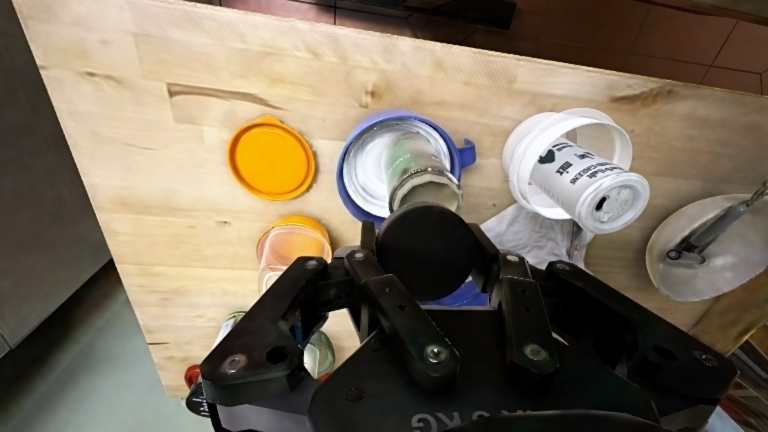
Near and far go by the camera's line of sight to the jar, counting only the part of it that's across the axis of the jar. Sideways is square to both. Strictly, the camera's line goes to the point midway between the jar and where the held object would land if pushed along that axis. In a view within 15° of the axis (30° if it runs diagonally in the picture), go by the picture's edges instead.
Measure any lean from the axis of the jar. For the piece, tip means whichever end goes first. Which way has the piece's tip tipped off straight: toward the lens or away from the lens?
Away from the lens, by 19°.
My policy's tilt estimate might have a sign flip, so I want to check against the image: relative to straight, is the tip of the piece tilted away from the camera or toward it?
The tip is tilted away from the camera.
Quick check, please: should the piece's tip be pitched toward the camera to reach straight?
Yes
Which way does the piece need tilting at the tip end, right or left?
Right
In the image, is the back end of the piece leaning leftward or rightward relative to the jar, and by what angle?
Rightward, 6°
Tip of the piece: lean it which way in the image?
Right
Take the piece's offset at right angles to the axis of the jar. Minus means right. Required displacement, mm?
-11 mm
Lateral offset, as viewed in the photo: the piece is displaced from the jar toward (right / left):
Left
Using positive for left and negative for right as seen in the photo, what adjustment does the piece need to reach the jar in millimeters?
-11 mm
